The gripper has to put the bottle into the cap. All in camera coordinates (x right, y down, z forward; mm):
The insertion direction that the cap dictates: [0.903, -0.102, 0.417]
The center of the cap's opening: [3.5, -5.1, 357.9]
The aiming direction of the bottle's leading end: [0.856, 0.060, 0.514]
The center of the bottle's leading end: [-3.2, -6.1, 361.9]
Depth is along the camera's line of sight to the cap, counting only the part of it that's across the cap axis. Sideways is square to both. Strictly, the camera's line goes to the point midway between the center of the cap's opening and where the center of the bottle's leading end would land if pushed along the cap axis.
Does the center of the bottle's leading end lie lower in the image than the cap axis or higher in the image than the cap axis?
Higher
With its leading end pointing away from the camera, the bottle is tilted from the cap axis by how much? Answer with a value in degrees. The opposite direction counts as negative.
7
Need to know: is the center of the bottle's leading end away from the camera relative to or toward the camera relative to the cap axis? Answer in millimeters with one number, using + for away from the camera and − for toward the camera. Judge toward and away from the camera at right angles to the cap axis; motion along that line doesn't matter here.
6.3
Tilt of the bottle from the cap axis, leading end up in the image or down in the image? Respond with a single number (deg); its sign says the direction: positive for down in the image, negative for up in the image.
9
